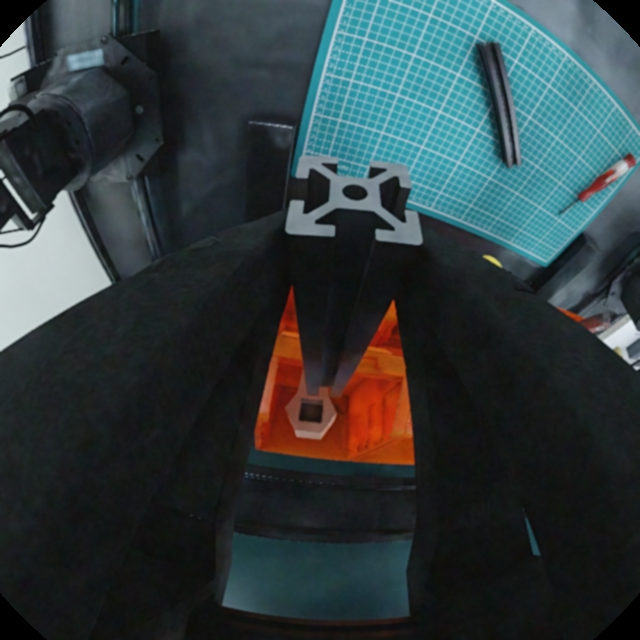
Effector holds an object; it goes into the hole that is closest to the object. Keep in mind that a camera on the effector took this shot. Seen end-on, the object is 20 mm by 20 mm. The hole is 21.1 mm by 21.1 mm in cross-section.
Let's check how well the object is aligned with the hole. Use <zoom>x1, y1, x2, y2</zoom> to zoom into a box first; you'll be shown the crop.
<zoom>210, 260, 410, 460</zoom>
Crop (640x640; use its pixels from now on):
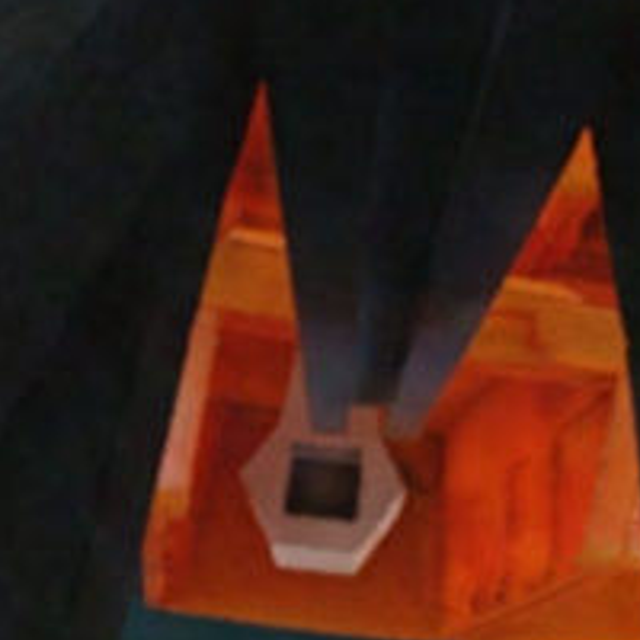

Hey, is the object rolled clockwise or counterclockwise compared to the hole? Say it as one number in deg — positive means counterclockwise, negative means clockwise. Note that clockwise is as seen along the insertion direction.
+2

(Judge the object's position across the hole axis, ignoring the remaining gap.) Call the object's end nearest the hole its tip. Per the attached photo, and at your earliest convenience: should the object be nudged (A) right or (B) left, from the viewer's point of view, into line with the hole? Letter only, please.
B

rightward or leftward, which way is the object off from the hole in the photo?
rightward

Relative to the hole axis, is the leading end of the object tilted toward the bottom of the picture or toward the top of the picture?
up

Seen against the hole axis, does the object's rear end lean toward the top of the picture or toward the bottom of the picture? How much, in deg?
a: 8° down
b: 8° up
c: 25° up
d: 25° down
a
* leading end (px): [367, 385]
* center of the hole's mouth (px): [322, 480]
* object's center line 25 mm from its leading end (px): [372, 353]
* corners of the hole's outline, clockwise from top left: [288, 440], [364, 448], [356, 521], [279, 513]
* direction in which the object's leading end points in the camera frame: [-0.02, 0.41, 0.91]

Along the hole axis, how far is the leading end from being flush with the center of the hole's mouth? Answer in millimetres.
Can't tell exactly when looking along the axis: probably 79 to 106 mm. A side view would help.
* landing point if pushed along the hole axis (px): [354, 491]
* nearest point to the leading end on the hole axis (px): [320, 370]
